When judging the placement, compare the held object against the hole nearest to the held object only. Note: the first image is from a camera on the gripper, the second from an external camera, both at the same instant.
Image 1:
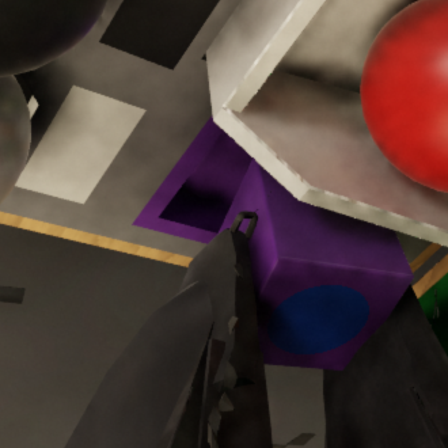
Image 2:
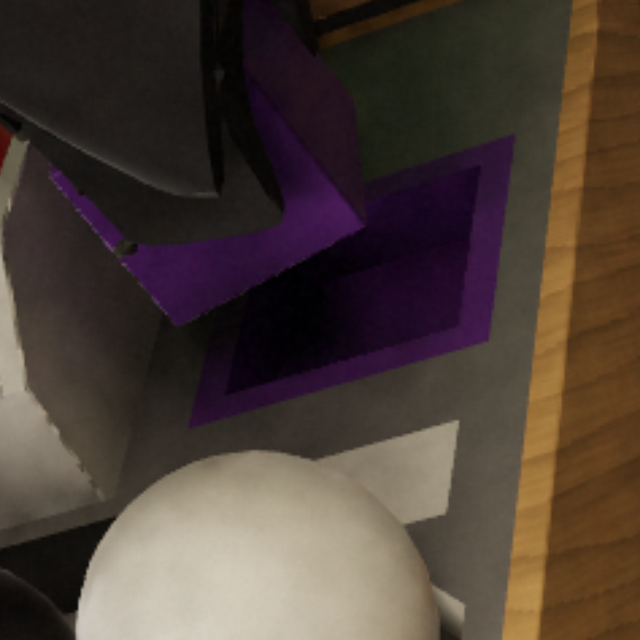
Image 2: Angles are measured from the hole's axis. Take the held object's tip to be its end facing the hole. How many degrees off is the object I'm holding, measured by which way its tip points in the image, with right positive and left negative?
5.9°
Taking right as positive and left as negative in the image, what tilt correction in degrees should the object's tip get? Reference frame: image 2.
-5.9°
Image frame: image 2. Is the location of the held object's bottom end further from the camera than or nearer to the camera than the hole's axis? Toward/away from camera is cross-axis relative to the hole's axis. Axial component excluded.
further
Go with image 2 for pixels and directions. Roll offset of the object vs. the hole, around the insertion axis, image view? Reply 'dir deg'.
ccw 11.3
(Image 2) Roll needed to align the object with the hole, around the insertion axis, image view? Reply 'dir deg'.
cw 11.3
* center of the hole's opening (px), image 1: (251, 192)
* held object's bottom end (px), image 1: (291, 211)
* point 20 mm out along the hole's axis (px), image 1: (266, 288)
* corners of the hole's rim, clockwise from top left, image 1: (227, 124), (344, 168), (270, 248), (156, 216)
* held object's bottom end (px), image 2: (268, 214)
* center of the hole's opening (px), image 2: (355, 278)
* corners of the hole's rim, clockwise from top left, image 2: (264, 232), (483, 164), (455, 330), (223, 396)
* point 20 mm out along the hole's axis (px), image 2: (261, 126)
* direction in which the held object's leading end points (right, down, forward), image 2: [0.57, 0.68, 0.46]
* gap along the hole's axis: 8.1 mm
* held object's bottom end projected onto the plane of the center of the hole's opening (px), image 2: (305, 273)
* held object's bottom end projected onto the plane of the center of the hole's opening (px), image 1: (283, 176)
